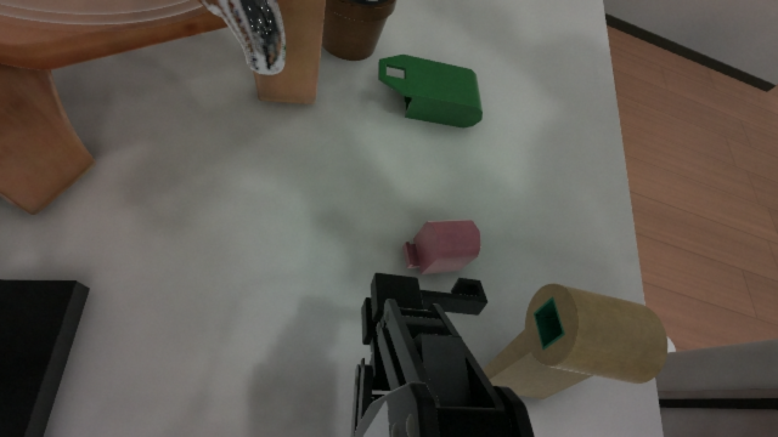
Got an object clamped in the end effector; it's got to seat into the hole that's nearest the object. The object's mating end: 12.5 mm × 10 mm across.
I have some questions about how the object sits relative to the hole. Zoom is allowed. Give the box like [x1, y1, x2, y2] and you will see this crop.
[400, 180, 610, 390]
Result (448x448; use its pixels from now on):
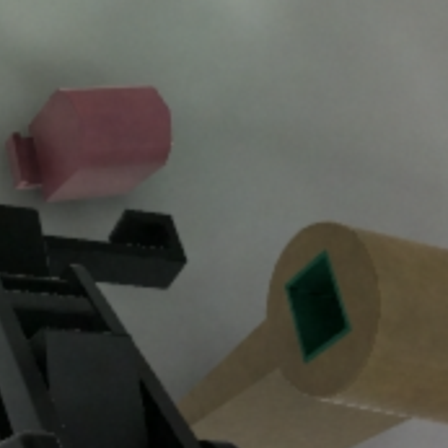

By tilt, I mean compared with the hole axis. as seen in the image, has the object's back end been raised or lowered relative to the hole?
it's been lowered.

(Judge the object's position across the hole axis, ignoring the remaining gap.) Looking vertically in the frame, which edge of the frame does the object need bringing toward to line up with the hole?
The bottom edge

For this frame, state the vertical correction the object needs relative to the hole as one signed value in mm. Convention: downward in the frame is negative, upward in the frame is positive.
-4.5 mm

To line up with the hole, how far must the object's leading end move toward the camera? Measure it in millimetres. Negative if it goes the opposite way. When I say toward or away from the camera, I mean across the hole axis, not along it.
2.3

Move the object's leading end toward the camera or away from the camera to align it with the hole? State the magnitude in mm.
Toward, 2.3 mm

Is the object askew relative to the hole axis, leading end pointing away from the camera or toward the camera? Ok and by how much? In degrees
Away, 4°

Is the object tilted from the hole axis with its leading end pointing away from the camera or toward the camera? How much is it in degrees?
Away, 4°

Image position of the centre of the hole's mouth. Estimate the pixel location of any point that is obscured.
(315, 306)

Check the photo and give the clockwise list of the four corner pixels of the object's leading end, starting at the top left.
(171, 213), (189, 262), (167, 290), (152, 242)

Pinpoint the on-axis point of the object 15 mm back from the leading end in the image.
(105, 244)

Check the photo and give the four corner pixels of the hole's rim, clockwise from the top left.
(287, 287), (324, 255), (346, 327), (306, 357)

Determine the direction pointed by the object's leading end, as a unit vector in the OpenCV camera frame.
[0.96, 0.16, 0.24]

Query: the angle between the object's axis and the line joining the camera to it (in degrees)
61°

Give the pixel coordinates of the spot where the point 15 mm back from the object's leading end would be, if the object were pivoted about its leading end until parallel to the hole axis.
(104, 236)

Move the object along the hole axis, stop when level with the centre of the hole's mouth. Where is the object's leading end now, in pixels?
(311, 283)

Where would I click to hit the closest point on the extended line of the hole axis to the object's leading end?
(171, 274)
